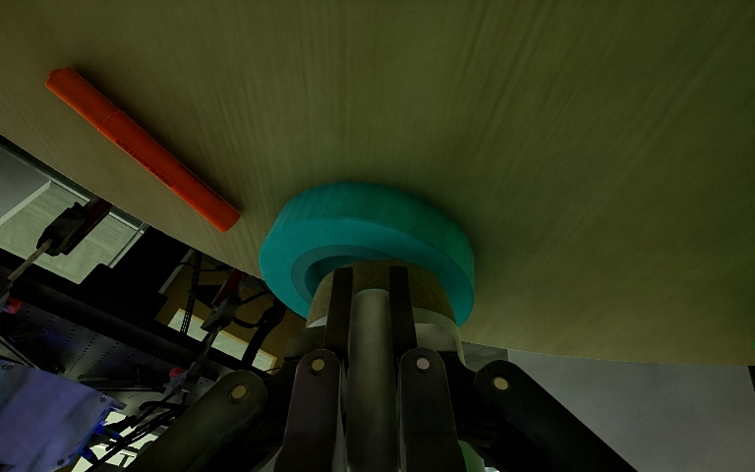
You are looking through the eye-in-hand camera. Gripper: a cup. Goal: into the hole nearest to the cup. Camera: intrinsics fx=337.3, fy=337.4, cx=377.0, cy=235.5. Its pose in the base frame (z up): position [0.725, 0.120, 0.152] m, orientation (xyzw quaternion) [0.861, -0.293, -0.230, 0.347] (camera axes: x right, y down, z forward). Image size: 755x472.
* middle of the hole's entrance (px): (362, 294)
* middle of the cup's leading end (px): (379, 290)
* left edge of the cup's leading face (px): (318, 288)
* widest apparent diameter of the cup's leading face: 121 px
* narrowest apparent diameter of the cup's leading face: 58 px
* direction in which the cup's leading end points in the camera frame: [-0.03, -0.80, 0.60]
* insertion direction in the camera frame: [0.19, -0.73, 0.65]
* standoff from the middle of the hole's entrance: 9.8 mm
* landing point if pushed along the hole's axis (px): (382, 277)
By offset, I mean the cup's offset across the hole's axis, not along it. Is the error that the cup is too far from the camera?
No
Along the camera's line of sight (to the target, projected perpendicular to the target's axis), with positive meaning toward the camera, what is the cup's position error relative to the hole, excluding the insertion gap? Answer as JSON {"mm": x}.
{"mm": 25.8}
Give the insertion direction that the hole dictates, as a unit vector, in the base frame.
[0.00, 0.00, -1.00]
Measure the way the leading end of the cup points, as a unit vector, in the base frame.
[-0.11, 0.21, -0.97]
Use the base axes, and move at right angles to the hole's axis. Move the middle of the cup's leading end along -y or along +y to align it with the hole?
-y
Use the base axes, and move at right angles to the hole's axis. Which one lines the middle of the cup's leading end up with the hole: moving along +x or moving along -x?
-x
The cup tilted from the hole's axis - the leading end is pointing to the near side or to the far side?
near side
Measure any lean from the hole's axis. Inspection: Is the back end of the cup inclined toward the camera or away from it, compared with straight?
The back end is inclined 2.7° away from the camera.
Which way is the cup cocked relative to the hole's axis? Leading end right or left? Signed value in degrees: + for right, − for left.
-13.2
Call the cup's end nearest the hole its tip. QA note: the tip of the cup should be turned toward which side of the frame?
Right
